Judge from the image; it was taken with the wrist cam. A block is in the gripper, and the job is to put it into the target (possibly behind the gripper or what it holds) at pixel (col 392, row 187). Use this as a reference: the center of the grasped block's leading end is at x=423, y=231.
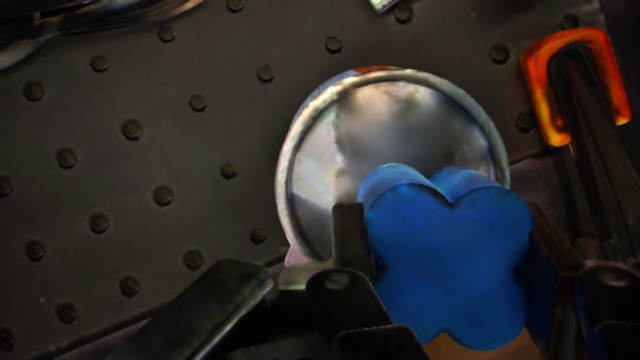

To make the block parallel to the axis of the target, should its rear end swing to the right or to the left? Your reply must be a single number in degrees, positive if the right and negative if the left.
+1

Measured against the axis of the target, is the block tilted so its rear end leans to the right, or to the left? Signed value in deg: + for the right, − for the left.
-1

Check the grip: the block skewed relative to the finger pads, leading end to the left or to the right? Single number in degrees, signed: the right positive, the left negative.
+1

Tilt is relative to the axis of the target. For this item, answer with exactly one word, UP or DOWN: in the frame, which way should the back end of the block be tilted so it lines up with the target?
DOWN

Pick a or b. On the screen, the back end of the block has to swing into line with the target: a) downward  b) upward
a

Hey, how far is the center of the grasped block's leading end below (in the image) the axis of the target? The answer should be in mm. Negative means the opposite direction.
+11.4

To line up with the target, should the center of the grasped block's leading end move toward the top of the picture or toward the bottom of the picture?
up

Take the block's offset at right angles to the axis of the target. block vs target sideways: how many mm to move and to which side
8.4 mm, left

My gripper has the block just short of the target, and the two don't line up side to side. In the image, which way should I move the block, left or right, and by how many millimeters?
Left, 8.4 mm
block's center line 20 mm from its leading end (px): x=434, y=248
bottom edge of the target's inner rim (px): x=390, y=288
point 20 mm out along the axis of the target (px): x=401, y=203
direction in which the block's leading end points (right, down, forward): [0.01, -0.13, 0.99]
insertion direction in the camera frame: [-0.01, -0.18, 0.98]

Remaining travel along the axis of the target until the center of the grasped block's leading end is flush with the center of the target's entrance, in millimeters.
Can't tell exactly when looking along the axis: roughly 0 to 15 mm. A side view would settle it.
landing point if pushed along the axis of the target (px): x=421, y=228
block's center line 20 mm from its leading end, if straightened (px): x=436, y=252
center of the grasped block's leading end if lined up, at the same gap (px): x=393, y=190
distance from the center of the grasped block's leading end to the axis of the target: 14.2 mm
